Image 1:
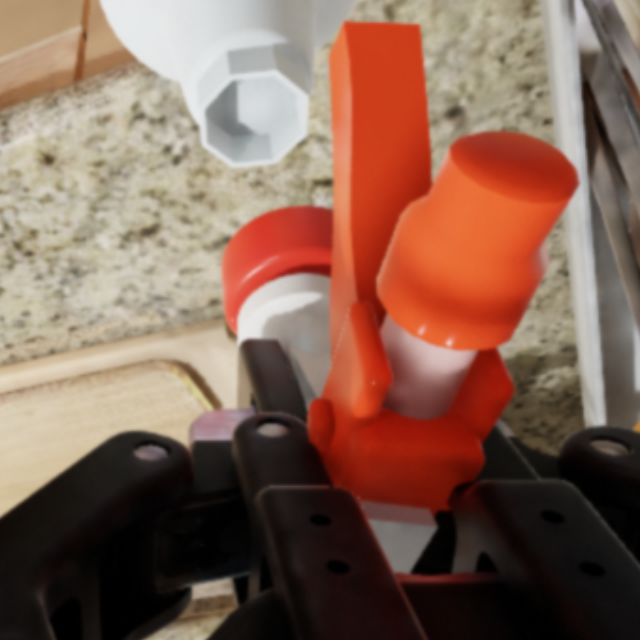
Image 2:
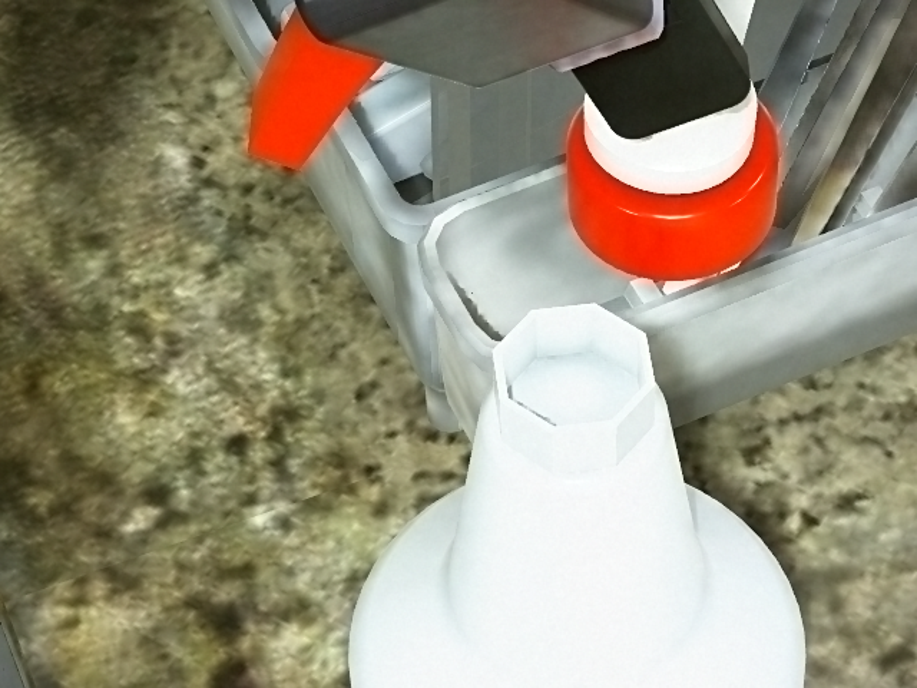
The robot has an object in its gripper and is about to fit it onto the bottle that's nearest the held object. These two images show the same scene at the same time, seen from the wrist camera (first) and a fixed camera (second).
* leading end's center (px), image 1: (293, 263)
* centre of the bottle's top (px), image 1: (253, 121)
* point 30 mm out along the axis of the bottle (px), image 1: (264, 198)
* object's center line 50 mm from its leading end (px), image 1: (322, 438)
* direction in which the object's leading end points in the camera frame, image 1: [0.03, -0.75, 0.66]
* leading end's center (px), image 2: (671, 199)
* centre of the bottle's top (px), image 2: (573, 367)
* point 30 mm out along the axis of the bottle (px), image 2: (572, 253)
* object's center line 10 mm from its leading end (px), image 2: (672, 158)
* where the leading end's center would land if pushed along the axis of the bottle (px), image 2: (668, 326)
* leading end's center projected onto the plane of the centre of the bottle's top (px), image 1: (279, 176)
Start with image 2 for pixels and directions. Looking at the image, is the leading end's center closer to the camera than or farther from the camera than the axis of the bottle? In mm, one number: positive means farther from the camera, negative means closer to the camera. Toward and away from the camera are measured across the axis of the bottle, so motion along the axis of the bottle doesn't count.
+9
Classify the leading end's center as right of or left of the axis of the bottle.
right
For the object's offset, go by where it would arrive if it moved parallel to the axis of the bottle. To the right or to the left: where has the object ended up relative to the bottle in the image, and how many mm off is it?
To the right, 16 mm
